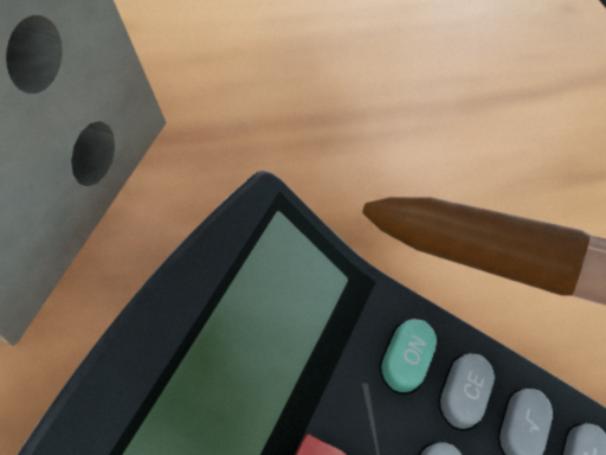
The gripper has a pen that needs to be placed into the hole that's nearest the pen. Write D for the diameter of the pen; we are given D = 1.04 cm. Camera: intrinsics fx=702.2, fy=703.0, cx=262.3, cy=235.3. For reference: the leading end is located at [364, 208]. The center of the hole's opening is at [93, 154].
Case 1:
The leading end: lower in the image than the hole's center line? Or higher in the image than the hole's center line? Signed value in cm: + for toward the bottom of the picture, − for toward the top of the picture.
-0.4
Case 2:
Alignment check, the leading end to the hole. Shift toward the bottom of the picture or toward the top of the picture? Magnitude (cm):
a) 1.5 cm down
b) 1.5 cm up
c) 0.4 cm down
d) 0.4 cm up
c
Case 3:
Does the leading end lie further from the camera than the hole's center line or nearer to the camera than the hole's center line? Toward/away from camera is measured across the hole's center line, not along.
Further
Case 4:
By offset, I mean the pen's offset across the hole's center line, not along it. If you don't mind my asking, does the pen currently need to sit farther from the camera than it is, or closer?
closer
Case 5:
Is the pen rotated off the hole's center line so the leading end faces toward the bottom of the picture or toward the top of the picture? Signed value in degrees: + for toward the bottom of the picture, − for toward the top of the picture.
1
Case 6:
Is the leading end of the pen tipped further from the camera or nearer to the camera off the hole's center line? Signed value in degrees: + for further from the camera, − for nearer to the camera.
0
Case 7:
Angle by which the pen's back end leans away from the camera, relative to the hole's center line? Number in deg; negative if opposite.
0
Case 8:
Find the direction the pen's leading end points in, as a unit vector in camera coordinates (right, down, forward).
[-0.89, -0.27, 0.37]
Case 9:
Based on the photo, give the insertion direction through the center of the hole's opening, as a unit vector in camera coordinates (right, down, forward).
[-0.88, -0.28, 0.37]
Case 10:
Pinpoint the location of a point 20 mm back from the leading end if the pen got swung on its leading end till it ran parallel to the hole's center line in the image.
[484, 242]
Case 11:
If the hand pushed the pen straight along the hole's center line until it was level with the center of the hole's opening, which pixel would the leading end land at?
[103, 133]
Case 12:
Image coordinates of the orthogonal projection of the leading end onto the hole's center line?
[355, 233]
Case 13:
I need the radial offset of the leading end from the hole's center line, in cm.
0.5
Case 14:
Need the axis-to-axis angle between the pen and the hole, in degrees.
1
